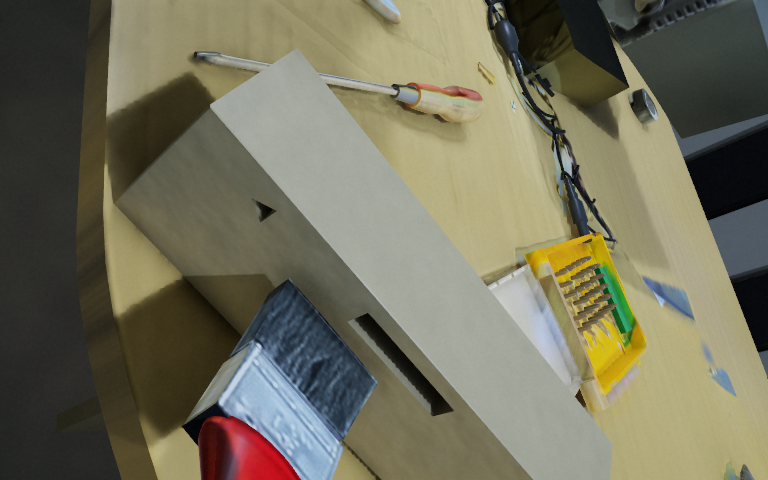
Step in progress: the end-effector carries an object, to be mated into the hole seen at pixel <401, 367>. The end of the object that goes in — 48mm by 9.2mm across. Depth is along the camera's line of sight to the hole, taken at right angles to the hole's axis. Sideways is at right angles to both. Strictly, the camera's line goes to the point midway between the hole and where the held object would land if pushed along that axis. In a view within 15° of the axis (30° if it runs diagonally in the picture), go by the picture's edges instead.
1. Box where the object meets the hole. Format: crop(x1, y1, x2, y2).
crop(180, 80, 580, 480)
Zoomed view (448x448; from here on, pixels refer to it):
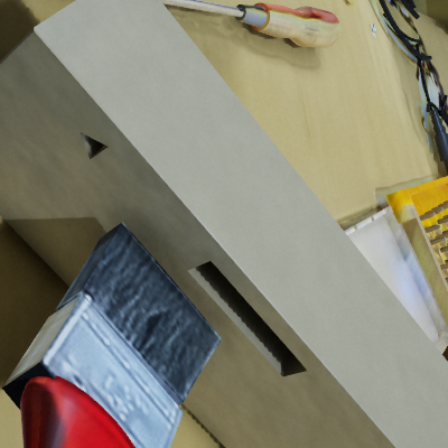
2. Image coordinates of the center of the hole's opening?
(248, 321)
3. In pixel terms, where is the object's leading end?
(162, 288)
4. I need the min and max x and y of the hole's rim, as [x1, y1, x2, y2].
[187, 260, 307, 377]
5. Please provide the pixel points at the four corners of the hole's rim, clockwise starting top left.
(187, 270), (210, 260), (307, 370), (282, 377)
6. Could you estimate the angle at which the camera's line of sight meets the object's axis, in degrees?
29 degrees
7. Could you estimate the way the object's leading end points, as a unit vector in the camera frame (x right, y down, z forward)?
[0.13, -0.29, 0.95]
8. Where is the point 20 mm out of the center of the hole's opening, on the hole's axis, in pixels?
(225, 370)
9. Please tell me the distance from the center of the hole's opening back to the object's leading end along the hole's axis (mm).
7.6 mm
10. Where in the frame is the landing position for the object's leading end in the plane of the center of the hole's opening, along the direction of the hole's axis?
(173, 272)
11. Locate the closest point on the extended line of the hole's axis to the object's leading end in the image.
(240, 339)
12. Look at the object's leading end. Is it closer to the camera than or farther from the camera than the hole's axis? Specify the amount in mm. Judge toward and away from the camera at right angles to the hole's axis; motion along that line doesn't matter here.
Closer, 2.9 mm
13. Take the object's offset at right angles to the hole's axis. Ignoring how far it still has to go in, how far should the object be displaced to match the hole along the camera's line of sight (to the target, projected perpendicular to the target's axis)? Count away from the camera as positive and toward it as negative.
+2.9 mm
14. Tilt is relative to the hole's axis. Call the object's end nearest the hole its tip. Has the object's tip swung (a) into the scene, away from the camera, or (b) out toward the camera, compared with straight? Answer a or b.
a
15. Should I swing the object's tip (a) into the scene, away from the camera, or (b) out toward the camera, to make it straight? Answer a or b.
b
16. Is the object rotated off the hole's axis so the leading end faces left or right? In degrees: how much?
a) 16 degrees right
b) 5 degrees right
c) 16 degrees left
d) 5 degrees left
d
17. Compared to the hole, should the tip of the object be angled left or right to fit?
Right.
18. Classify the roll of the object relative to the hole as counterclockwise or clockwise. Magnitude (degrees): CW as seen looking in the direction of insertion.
Counterclockwise, 2 degrees
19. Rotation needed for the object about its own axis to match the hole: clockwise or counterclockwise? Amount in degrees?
Clockwise, 2 degrees
